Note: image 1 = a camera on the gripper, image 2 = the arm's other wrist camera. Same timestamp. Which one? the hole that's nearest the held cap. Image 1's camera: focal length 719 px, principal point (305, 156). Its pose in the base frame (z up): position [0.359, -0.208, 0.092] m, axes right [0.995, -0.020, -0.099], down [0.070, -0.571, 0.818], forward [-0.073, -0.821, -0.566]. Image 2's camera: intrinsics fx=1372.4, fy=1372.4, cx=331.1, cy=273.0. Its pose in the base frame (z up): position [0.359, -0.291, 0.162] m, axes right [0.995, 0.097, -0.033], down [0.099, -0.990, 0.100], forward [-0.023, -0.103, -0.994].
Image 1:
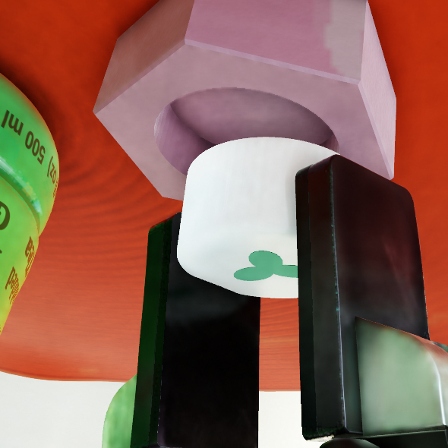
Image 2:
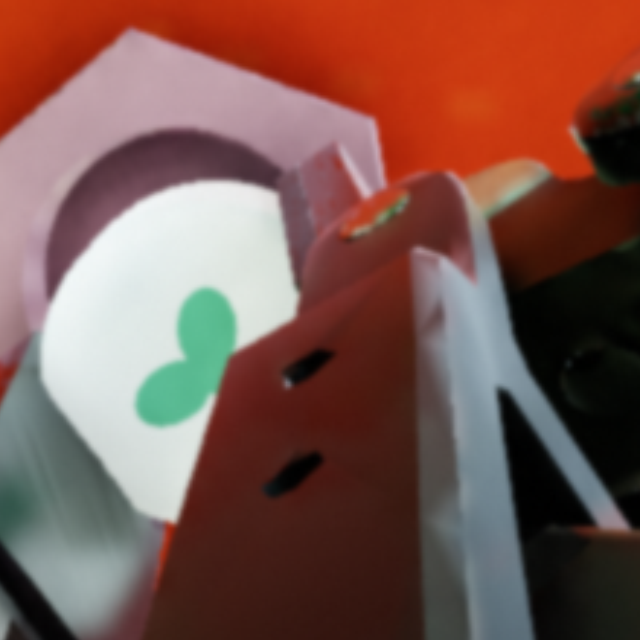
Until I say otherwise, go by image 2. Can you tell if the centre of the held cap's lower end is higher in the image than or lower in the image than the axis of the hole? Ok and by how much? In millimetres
lower, 4.2 mm
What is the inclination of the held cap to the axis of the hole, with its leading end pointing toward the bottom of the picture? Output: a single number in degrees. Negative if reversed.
-5
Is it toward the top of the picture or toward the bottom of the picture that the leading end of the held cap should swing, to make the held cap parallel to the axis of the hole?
down
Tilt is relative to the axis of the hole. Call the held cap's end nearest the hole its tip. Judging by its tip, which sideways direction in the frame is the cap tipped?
Left
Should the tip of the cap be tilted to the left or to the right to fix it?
The tip should be tilted to the right.
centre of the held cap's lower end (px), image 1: (276, 180)
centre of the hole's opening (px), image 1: (247, 148)
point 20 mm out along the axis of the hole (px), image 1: (228, 252)
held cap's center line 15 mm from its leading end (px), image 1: (270, 262)
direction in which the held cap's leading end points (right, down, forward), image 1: [0.05, -0.86, 0.50]
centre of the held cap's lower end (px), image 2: (220, 329)
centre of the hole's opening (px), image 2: (176, 283)
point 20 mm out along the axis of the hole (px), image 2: (143, 308)
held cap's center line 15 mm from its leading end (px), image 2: (208, 366)
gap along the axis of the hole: 3.8 mm
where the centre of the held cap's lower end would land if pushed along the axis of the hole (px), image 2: (224, 324)
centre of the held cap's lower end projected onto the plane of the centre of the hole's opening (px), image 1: (279, 162)
